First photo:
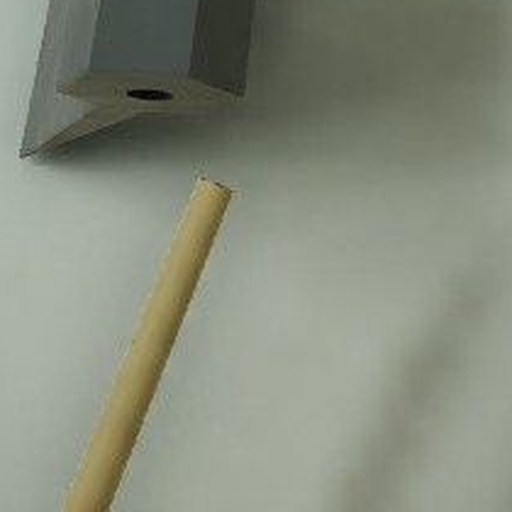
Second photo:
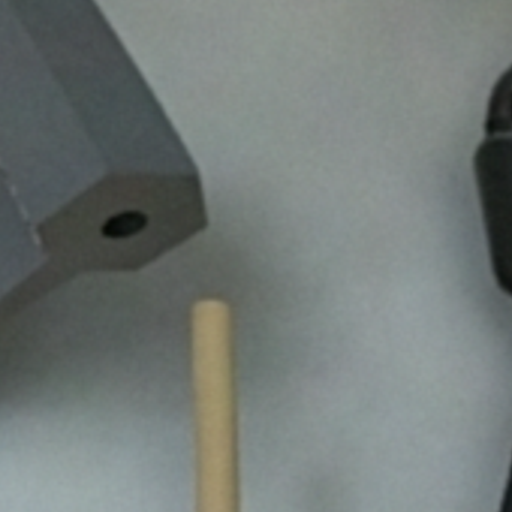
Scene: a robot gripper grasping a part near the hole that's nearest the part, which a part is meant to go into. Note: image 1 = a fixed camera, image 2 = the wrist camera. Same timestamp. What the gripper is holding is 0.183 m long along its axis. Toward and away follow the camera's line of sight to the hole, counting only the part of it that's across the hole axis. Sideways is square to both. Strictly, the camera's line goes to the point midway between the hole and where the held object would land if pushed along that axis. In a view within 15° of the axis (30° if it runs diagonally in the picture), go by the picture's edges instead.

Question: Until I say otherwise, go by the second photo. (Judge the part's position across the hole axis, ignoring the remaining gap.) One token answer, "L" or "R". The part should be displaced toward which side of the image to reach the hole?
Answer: L
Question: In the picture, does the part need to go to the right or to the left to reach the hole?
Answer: It needs to go to the left.
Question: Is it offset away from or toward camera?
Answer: Away
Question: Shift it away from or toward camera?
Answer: Toward
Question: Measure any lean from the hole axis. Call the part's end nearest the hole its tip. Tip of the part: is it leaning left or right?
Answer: Right.
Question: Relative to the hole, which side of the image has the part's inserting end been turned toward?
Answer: Right
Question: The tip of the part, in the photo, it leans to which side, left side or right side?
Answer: right
